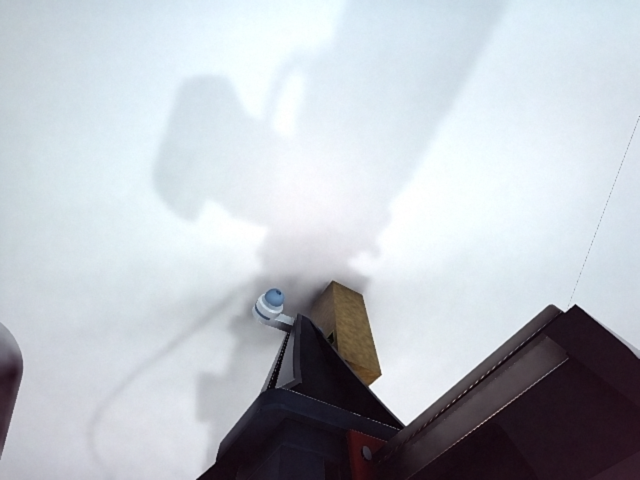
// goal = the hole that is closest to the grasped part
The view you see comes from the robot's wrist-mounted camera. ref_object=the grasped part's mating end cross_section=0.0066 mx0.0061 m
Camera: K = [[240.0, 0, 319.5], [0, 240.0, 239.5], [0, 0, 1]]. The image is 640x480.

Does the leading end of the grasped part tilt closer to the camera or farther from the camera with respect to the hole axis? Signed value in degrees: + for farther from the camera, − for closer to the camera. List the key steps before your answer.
If it were straight, the grasped part would be seen about 67° from end-on
It's seen about 63° from end-on
Its rear end leans 67 - 63 = 4° closer to the camera, so its leading end points farther from the camera
=> 4
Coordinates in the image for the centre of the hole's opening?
x=330, y=340
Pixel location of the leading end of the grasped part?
x=320, y=336
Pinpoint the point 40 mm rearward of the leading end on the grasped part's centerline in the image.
x=256, y=310
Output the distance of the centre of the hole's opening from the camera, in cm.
14.9 cm
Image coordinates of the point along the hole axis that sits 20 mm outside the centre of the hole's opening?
x=299, y=327
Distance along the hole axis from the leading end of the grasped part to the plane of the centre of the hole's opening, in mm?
5.8 mm
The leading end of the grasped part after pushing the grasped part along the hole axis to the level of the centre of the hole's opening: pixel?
x=328, y=339
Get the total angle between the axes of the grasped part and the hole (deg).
3 deg
